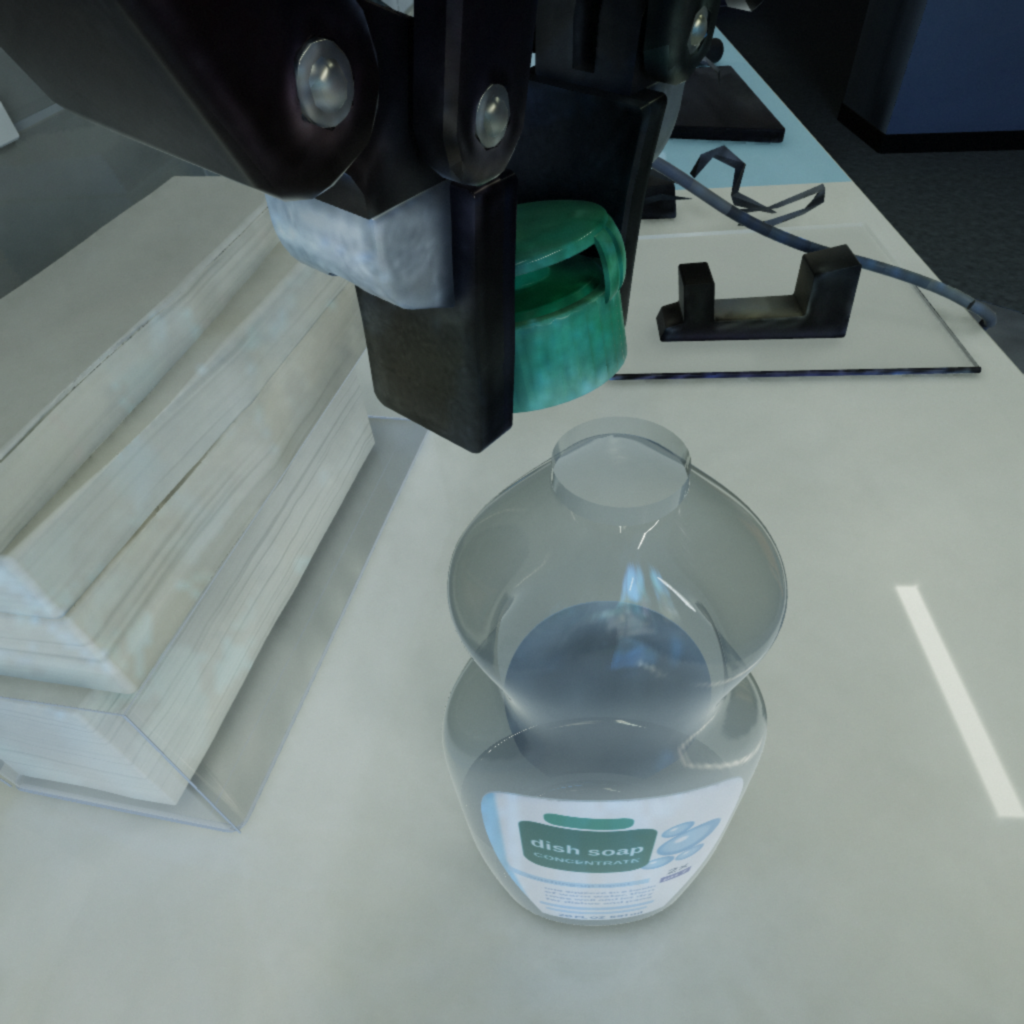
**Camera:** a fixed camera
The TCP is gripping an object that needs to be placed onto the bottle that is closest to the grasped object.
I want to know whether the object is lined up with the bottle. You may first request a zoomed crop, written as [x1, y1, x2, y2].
[310, 170, 810, 670]
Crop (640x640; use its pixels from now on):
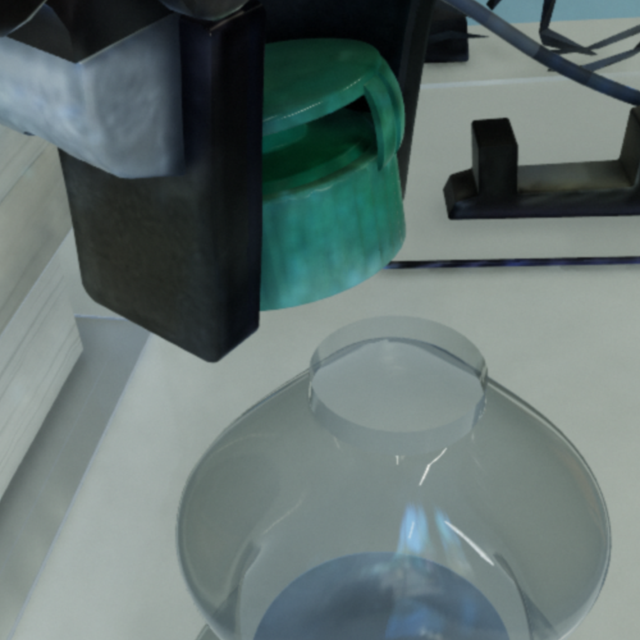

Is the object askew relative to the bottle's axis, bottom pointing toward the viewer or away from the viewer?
Toward

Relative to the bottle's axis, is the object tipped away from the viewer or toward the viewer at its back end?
Away

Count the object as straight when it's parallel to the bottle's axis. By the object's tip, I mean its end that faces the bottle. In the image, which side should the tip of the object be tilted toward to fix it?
Left

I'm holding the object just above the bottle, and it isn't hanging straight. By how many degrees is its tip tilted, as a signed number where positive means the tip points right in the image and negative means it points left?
9°

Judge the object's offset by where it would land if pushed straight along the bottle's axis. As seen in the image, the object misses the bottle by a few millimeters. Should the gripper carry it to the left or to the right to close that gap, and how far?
To the right, 14.3 mm

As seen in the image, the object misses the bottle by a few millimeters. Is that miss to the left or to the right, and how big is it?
To the left, 14.3 mm

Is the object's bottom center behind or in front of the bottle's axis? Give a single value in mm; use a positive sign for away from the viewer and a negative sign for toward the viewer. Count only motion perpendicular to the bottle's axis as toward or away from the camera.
5.9

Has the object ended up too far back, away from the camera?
Yes
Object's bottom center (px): [286, 249]
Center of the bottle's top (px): [395, 393]
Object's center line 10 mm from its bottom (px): [270, 173]
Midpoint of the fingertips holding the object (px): [252, 252]
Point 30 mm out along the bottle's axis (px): [410, 190]
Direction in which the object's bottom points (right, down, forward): [0.21, 0.77, 0.61]
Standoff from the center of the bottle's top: 18.9 mm
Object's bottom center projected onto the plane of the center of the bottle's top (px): [292, 364]
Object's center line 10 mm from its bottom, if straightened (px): [283, 176]
